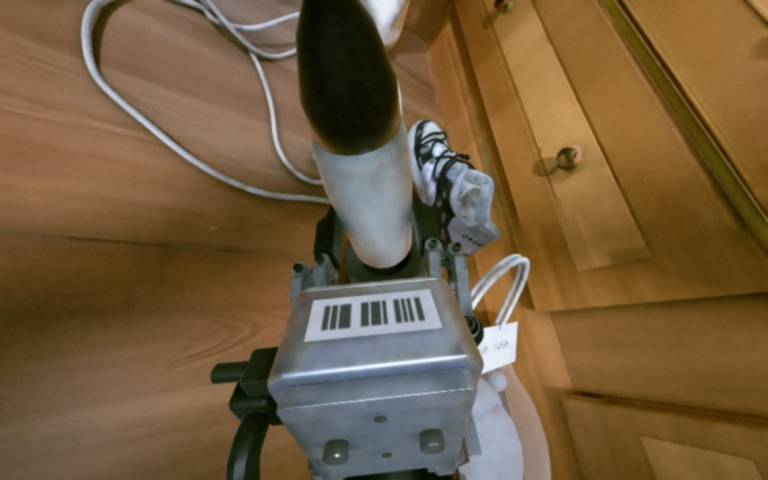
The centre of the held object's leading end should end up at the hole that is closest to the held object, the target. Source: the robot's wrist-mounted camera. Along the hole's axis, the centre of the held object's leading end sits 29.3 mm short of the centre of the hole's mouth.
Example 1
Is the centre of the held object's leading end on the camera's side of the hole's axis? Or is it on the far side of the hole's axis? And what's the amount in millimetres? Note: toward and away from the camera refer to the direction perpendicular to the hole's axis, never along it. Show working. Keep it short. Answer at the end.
Leading end at (382, 242), hole at (385, 250)
Gap along the axis ≈ 29.3 mm
Pushed straight in, it lands at (385, 255)
Its miss has a component of 4.8 px towards the camera
Scale that way ≈ 0.84 px/mm
Offset = 4.8 / 0.84 = 5.7 mm
So: 5.7 mm to the camera's side
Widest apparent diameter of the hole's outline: 53 px
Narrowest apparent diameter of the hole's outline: 47 px
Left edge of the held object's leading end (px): (355, 248)
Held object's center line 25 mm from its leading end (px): (379, 229)
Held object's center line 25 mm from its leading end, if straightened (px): (379, 228)
